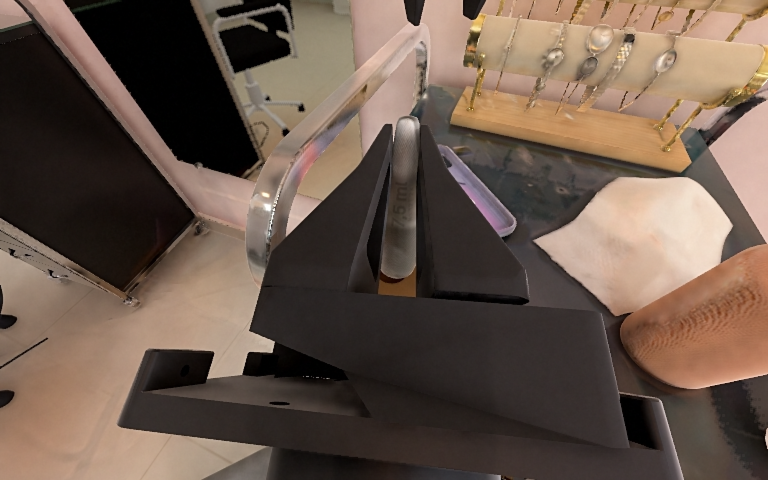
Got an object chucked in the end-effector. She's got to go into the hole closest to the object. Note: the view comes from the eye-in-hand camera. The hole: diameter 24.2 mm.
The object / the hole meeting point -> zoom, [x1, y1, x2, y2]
[280, 120, 530, 370]
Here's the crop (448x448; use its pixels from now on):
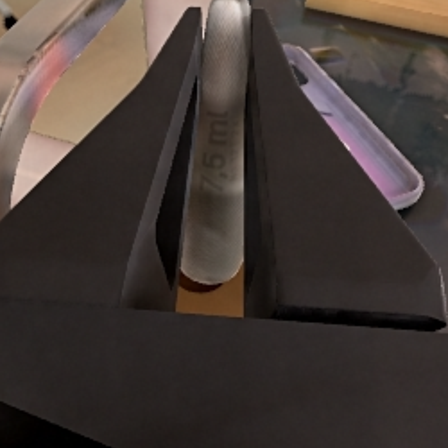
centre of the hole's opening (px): (199, 266)
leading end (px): (209, 262)
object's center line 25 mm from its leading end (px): (213, 209)
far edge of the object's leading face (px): (210, 239)
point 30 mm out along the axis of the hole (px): (201, 222)
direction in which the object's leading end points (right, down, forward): [-0.01, 0.72, 0.70]
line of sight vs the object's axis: 40 degrees
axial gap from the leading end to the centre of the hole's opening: 28.4 mm
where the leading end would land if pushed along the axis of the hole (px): (207, 301)
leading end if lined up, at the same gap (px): (201, 225)
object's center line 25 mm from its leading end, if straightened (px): (212, 217)
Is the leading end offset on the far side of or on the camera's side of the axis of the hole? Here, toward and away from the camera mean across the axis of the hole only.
camera's side
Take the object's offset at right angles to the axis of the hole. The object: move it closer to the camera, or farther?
Farther
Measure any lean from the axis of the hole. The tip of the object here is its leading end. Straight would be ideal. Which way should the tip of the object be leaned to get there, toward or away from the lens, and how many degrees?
Away from the lens, 8°
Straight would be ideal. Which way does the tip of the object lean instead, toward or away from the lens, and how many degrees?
Toward the lens, 8°
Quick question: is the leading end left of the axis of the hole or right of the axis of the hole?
right
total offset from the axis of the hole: 16.0 mm
